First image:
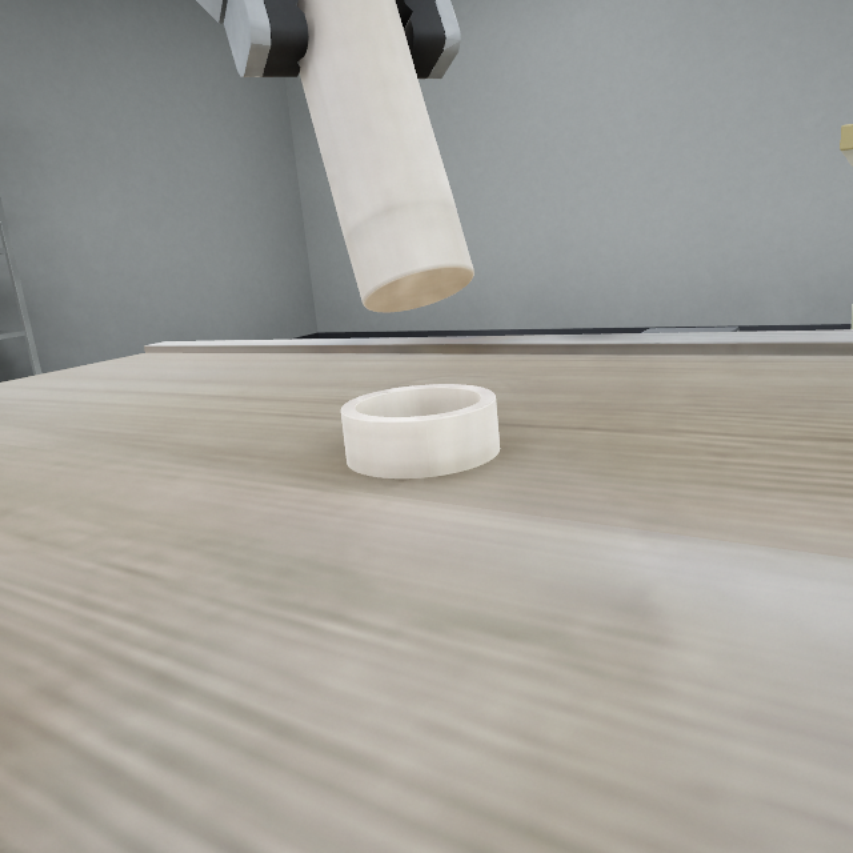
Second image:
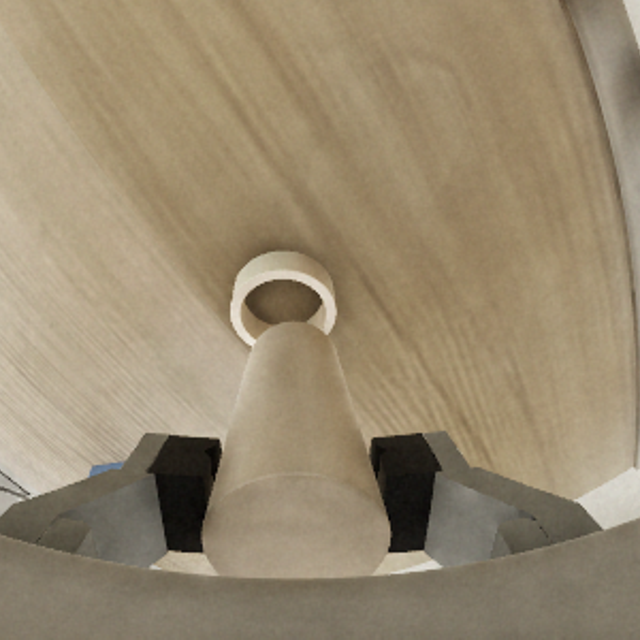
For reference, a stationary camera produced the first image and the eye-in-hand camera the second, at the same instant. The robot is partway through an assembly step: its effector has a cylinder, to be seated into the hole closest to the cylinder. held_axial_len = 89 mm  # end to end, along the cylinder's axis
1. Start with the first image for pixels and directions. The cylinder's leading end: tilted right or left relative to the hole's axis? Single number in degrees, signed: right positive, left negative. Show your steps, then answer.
Leading end at [419, 291]
50 mm back along its center line: [368, 111]
If it were straight, that would be at [399, 75]
The difference has a component of 35.9 px left
At about 4.05 px/mm, that's 35.9 / 4.05 = 8.9 mm
Its back end leans asin(8.9 / 50) = 10° that way, so its leading end points right
Answer: 10
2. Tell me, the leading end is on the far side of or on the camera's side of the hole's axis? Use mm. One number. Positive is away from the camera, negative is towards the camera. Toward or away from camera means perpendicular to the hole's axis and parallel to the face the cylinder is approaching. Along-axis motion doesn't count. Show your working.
The first image: leading end at [419, 291], hole at [417, 401]
The second image: leading end at [293, 363], hole at [282, 315]
Let g be the gap along the axis, d the offset away from the first image's camera, and s the offset to the right in the first image
s ≈ 3.0 mm
In the first image it looks 27.5 mm out along the axis: 0.98 g + 0.22 d = 27.5
In the second image it looks 16.0 mm out along the axis: 0.6 g - 0.73 d + 0.33 s = 16.0
Solving: g = 27.6 mm, d = 2.1 mm
Answer: 2.1
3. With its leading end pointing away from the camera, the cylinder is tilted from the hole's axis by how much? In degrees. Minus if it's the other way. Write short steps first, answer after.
If it were straight, the cylinder would be seen about 86° from end-on
It's seen about 107° from end-on
Its back end leans 107 - 86 = 21° away from the camera, so its leading end points towards the camera
Answer: -21
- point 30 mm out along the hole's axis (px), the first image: [406, 283]
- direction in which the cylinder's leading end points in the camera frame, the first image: [0.27, 0.96, -0.11]
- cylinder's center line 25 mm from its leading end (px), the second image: [293, 393]
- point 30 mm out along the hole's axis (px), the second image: [281, 370]
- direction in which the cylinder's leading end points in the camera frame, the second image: [0.01, -0.06, 1.00]
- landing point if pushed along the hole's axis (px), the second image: [292, 313]
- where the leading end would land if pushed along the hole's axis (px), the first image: [429, 398]
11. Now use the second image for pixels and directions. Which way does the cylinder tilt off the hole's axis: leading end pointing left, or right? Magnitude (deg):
1° right
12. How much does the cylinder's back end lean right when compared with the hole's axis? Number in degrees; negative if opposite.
-1
